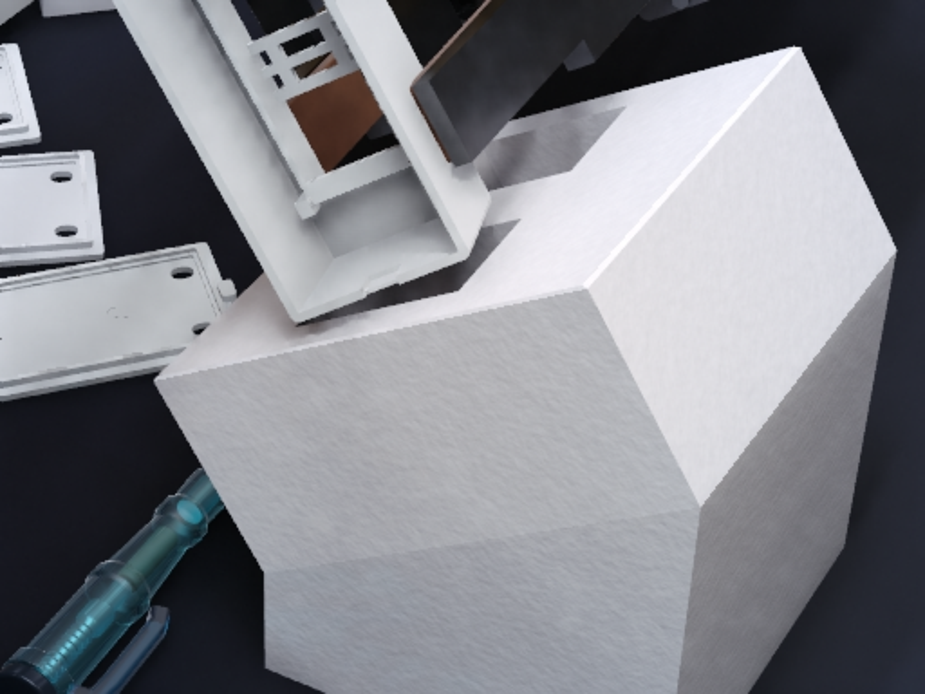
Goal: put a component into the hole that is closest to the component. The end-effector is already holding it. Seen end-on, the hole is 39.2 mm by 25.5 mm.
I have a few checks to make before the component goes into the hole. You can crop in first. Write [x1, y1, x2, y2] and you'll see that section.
[170, 0, 660, 490]
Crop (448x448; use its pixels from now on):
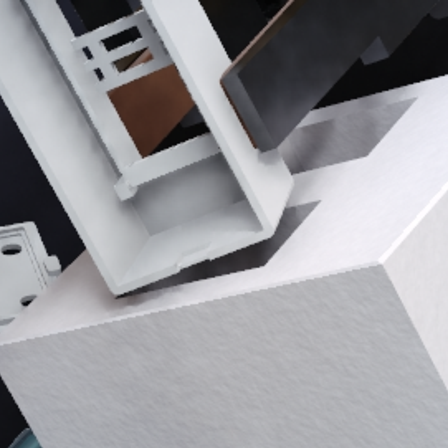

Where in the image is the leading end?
[209, 240]

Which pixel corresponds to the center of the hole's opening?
[220, 249]

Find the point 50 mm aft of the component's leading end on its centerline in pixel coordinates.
[86, 15]

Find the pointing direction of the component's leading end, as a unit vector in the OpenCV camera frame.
[0.45, 0.83, 0.31]

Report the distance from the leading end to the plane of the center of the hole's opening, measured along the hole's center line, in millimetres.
3.9 mm

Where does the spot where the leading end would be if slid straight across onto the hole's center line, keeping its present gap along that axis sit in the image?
[211, 232]

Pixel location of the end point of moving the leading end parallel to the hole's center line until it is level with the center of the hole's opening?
[218, 257]

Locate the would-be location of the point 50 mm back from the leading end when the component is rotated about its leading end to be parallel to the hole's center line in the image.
[88, 15]

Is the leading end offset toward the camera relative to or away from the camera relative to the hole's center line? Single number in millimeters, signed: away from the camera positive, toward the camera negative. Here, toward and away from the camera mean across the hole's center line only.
-4.4

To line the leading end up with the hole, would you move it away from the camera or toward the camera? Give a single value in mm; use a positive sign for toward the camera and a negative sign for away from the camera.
-4.4

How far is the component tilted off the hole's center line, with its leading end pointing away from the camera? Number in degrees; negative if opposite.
-1

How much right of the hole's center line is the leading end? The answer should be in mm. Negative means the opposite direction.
-1.1

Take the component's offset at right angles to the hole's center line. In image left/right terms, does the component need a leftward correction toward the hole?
No

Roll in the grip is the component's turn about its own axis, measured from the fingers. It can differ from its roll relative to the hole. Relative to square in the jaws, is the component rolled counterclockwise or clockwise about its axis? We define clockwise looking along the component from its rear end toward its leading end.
Counterclockwise

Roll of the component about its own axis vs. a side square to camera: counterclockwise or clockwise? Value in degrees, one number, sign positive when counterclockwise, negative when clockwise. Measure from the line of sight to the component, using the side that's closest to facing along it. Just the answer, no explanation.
-25

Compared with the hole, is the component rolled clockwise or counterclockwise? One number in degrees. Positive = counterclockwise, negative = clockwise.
18

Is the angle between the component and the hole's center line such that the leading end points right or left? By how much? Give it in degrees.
0°

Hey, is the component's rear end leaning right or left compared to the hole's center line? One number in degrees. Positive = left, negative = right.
0
